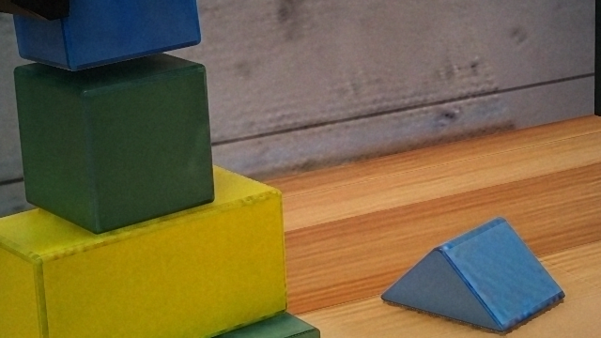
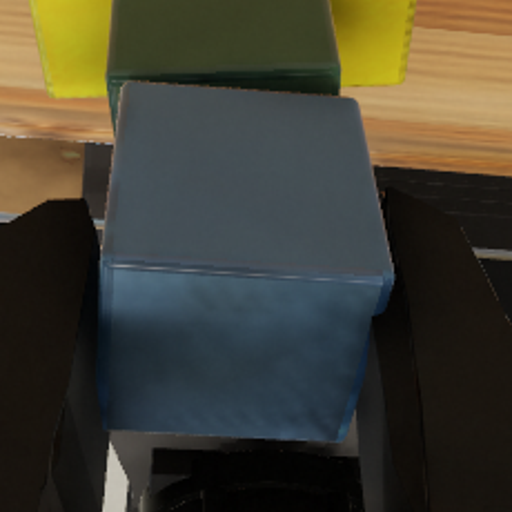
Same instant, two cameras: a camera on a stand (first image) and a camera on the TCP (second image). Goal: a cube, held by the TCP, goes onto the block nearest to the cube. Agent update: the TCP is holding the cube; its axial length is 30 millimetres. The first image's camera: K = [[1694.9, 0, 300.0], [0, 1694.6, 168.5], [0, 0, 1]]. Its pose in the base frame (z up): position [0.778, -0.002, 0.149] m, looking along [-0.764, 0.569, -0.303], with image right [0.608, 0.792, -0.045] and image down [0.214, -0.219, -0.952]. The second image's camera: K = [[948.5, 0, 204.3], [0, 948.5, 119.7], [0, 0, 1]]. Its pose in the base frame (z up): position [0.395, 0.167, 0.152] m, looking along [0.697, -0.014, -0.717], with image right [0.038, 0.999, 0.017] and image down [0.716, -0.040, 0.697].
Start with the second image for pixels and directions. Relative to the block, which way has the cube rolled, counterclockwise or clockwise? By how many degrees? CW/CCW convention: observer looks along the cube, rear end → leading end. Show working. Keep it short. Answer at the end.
Across its leading end, its midline runs from (117, 166) to (339, 181)
Matched to the block, that would run from (117, 176) to (341, 170)
So it's rolled about 7° clockwise
Answer: clockwise, 7 deg
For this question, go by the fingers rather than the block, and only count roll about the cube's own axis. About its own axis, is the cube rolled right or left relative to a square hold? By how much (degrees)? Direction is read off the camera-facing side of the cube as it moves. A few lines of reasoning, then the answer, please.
Across its leading end, its midline runs from (117, 166) to (339, 181)
Square in the fingers, that would run from (117, 177) to (341, 170)
So it's rolled about 8° right
Answer: right, 8 deg
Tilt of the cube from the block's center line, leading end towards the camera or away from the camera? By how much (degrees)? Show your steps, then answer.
If it were straight, the cube would be seen about 47° from end-on
It's seen about 42° from end-on
Its rear end leans 47 - 42 = 5° towards the camera, so its leading end points away from the camera
Answer: away, 5 deg
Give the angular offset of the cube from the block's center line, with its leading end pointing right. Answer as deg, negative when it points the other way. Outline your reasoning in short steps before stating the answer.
Leading end at (229, 173)
30 mm back along its center line: (233, 363)
If it were straight, that would be at (239, 379)
The difference has a component of 5.2 px left
At about 9.41 px/mm, that's 5.2 / 9.41 = 0.6 mm
Its rear end leans asin(0.6 / 30) = 1° that way, so its leading end points right
Answer: +1
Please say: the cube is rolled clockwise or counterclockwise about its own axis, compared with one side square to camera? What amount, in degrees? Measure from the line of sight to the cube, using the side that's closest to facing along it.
clockwise, 7 deg
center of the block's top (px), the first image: (108, 64)
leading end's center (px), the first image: (109, 52)
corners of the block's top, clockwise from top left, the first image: (9, 65), (131, 40), (208, 63), (83, 91)
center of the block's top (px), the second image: (226, 156)
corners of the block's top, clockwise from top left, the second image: (102, 77), (345, 67), (331, 224), (125, 231)
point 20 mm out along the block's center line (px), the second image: (232, 281)
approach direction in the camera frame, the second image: [-0.02, -0.70, 0.72]
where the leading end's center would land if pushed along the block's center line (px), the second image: (228, 158)
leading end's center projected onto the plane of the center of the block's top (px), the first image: (110, 64)
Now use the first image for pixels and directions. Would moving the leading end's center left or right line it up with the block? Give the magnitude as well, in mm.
left, 0.4 mm
